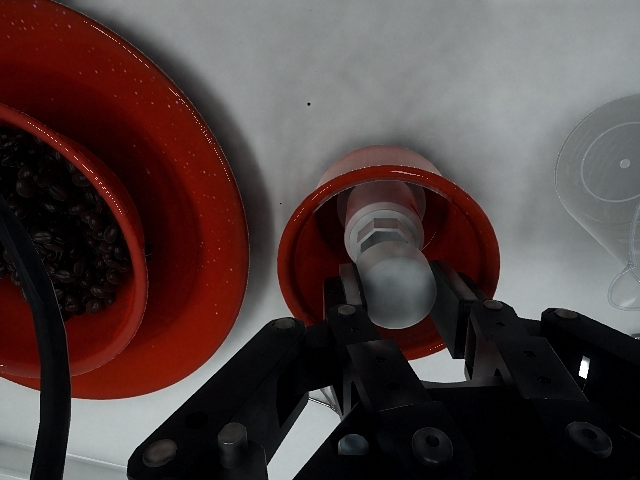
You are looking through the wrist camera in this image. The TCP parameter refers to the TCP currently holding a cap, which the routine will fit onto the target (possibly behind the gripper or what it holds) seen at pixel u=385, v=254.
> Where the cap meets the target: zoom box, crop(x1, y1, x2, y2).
crop(320, 200, 450, 330)
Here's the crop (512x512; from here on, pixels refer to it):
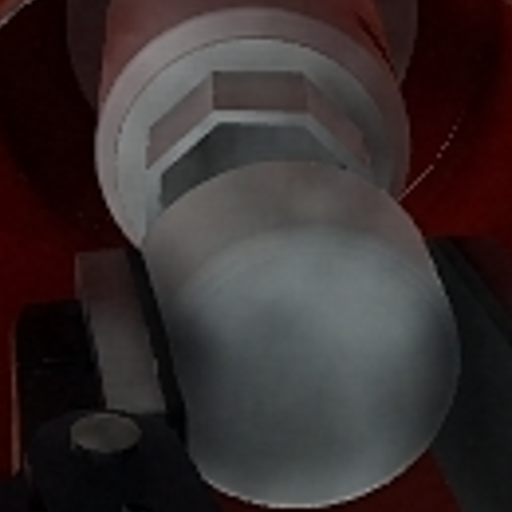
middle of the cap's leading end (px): (277, 307)
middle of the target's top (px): (259, 215)
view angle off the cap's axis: 28°
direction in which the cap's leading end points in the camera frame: [-0.03, -0.35, 0.94]
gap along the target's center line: 16.9 mm
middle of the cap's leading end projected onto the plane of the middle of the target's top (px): (270, 234)

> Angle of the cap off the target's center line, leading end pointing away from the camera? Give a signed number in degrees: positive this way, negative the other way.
+2

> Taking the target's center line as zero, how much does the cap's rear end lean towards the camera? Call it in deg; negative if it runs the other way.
+2

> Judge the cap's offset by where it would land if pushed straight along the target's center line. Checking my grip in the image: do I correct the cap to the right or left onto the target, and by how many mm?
Left, 1.0 mm

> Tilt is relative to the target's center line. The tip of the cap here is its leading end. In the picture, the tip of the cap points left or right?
left

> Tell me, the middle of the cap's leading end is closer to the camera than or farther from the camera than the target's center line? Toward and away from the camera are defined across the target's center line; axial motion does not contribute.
farther

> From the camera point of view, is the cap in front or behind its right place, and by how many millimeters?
Behind, 2.4 mm
